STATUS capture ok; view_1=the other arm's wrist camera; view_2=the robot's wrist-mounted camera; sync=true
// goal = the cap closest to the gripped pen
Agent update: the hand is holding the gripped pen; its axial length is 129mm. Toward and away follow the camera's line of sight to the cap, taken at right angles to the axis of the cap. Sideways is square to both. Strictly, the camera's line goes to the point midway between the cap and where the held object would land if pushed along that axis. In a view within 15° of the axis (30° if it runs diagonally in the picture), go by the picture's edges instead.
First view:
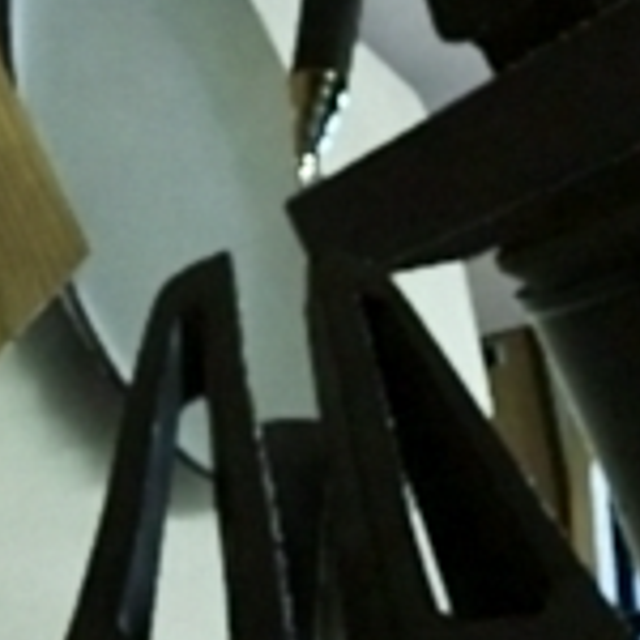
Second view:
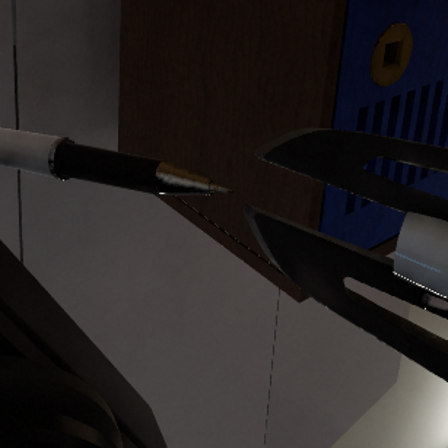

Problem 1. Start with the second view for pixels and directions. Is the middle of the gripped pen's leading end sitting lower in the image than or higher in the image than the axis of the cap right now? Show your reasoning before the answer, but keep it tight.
Leading end at x=233, y=191, cap at x=404, y=242
Gap along the axis ≈ 23.1 mm
Pushed straight in, it lands at x=404, y=263
Its miss has a component of 19.1 px toward the bottom of the picture
Scale that way ≈ 7.64 px/mm
Offset = 19.1 / 7.64 = 2.5 mm
=> lower

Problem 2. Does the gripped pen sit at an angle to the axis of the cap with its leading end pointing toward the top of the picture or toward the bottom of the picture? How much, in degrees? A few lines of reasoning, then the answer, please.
Leading end at x=233, y=191
50 mm back along its center line: x=20, y=150
If it were straight, that would be at x=28, y=107
The difference has a component of 43.0 px toward the bottom of the picture
At about 4.16 px/mm, that's 43.0 / 4.16 = 10.3 mm
Its back end leans asin(10.3 / 50) = 12° that way, so its leading end points toward the top of the picture
=> up, 12°

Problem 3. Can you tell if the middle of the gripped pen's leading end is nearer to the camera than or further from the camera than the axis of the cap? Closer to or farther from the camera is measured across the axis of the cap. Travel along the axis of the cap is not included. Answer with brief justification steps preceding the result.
The second view: leading end at x=233, y=191, cap at x=404, y=242
The first view: leading end at x=301, y=194, cap at x=285, y=432
Let g be the gap along the axis, d the offset away from the second view's camera, and s the offset downward in the second view
s ≈ 2.5 mm
In the second view it looks 22.3 mm out along the axis: 0.99 g - 0.14 d = 22.3
In the first view it looks 23.2 mm out along the axis: 0.96 g + 0.28 d - 0.04 s = 23.2
Solving: g = 23.1 mm, d = 4.0 mm
=> further
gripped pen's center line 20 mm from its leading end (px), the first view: x=327, y=29
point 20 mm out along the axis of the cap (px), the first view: x=273, y=240
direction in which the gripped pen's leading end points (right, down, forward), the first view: [-0.18, 0.88, -0.43]
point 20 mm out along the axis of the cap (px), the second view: x=247, y=181
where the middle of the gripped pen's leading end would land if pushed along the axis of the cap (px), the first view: x=317, y=418
